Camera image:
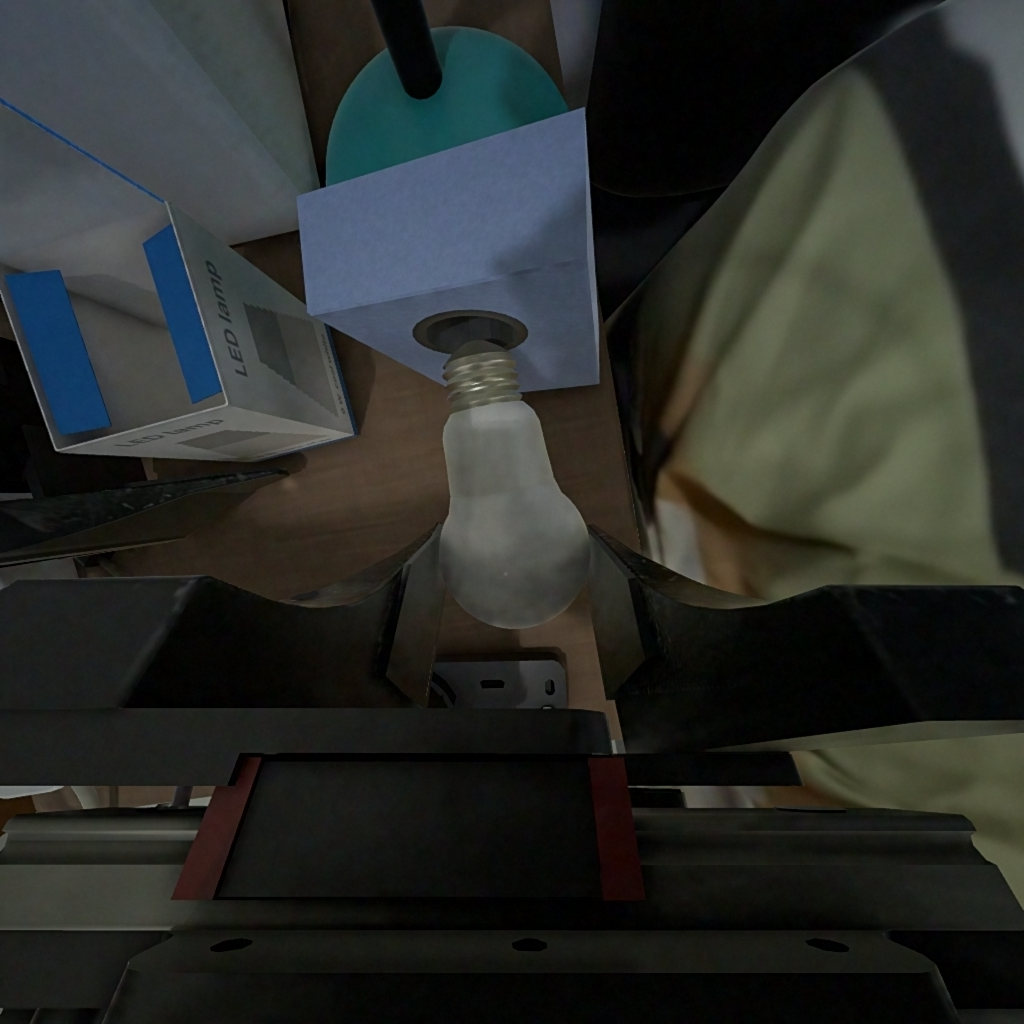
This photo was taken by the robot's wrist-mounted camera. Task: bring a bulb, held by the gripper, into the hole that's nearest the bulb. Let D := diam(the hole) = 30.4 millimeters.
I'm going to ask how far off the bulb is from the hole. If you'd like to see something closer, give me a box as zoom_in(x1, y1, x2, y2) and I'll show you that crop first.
zoom_in(290, 250, 670, 630)
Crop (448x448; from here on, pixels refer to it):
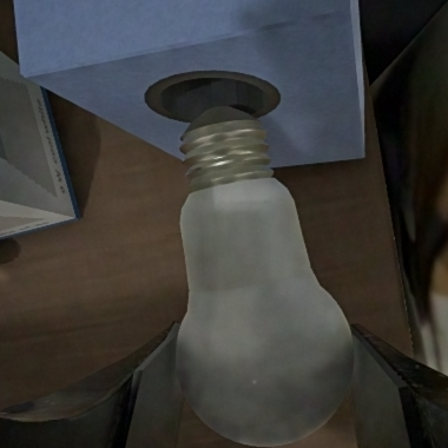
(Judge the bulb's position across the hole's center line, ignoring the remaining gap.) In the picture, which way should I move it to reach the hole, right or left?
left
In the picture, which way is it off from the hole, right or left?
right
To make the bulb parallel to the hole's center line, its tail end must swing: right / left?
Left
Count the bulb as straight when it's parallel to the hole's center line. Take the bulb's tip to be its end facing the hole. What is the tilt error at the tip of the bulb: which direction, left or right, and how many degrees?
Left, 9°
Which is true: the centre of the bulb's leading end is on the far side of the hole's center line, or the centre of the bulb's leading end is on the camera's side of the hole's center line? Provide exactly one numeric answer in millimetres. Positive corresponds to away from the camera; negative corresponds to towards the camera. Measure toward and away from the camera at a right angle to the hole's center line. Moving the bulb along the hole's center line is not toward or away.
+1.6
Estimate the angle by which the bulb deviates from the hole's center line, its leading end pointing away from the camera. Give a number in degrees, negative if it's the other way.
-6
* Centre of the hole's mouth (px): [213, 101]
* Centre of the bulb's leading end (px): [217, 110]
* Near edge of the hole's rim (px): [212, 77]
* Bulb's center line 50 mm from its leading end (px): [250, 279]
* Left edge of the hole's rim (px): [158, 102]
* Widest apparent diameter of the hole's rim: 109 px
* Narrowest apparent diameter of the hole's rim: 43 px
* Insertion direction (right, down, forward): [-0.04, -0.99, -0.10]
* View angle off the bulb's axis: 76°
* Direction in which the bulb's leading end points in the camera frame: [-0.18, -0.96, -0.21]
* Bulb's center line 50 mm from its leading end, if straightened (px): [225, 284]
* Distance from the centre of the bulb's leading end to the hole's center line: 1.8 mm
